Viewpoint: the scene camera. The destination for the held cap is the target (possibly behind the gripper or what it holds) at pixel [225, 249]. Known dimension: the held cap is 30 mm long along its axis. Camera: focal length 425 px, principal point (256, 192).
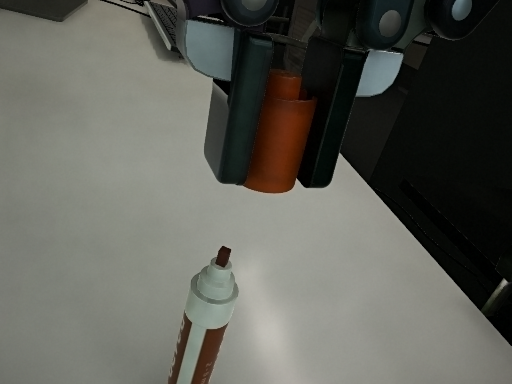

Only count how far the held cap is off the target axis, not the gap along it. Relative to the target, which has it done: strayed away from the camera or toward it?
toward

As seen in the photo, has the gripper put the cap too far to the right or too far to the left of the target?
It has put it too far to the right.

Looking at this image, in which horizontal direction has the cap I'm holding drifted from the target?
To the right.

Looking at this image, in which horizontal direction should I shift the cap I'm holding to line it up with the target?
To the left.

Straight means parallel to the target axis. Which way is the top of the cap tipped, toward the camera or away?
away

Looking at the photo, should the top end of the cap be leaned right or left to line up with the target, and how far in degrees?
Right, 5°
